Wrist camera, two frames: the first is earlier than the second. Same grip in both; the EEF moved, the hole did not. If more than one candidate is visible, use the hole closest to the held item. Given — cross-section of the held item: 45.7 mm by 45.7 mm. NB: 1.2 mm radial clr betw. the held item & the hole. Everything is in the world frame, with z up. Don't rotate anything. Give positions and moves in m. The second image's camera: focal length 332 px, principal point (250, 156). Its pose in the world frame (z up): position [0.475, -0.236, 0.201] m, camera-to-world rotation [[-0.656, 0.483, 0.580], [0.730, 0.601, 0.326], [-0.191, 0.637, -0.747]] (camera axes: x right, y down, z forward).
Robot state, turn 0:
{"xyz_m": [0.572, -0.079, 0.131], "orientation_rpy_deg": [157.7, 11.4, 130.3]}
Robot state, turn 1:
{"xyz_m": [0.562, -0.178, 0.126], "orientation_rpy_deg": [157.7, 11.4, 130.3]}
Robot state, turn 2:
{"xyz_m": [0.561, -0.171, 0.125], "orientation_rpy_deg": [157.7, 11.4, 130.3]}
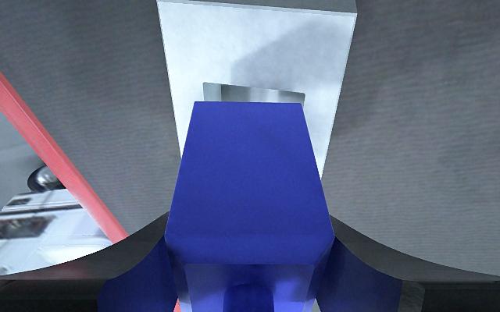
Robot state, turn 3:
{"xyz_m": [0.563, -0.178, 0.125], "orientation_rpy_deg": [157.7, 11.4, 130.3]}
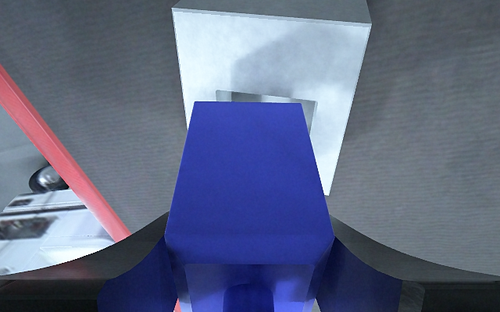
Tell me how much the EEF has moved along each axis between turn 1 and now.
[0.001, 0.000, -0.001]
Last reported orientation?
[157.7, 11.4, 130.3]
